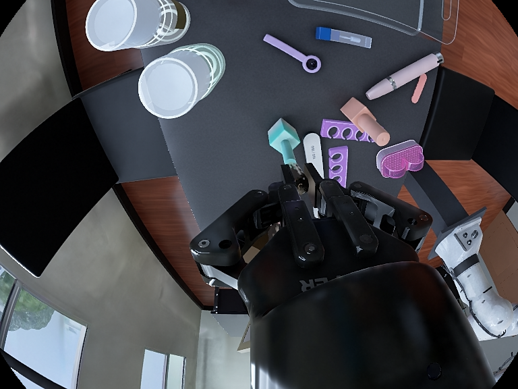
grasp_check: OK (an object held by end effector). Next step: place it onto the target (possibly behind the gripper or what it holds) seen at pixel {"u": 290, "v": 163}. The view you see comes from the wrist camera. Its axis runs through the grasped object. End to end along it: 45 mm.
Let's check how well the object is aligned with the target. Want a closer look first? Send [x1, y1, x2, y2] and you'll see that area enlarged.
[260, 120, 360, 220]
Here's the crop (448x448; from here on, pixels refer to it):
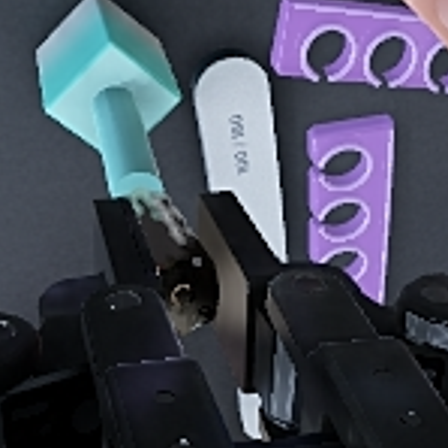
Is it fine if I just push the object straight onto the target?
Not yet. Tilt the object's tail end 5 degrees left and 19 degrees to the far side, pivoting on its leading end. Then push it straight on.
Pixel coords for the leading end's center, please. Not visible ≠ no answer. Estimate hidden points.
x=142, y=220
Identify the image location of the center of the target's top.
x=137, y=194
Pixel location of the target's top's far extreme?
x=143, y=215
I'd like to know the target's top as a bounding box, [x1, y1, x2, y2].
[111, 172, 163, 215]
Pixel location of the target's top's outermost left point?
x=112, y=200
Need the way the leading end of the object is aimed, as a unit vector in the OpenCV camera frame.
[-0.01, -0.40, 0.92]
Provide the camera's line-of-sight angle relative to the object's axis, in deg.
19 degrees
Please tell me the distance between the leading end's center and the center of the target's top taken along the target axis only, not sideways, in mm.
10.1 mm
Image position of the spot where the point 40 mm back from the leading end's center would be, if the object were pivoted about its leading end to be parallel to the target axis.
x=173, y=349
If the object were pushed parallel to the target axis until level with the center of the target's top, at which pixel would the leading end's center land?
x=136, y=194
